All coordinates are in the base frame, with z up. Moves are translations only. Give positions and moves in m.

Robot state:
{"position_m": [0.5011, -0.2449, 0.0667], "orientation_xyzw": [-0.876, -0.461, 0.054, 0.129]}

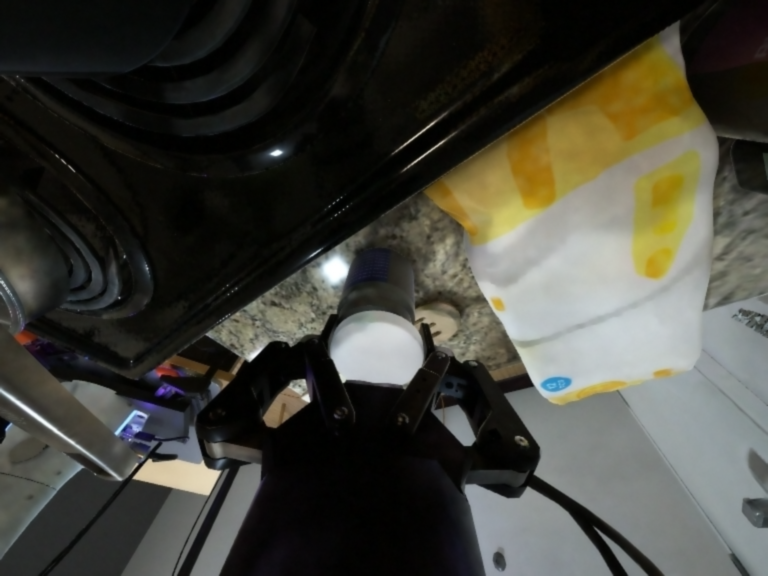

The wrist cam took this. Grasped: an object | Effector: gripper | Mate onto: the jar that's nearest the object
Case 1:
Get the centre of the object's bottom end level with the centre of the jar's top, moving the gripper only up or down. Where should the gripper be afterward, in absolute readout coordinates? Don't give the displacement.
[0.5011, -0.2449, 0.0554]
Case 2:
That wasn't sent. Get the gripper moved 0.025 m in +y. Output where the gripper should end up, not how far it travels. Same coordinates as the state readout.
[0.5011, -0.2199, 0.0667]
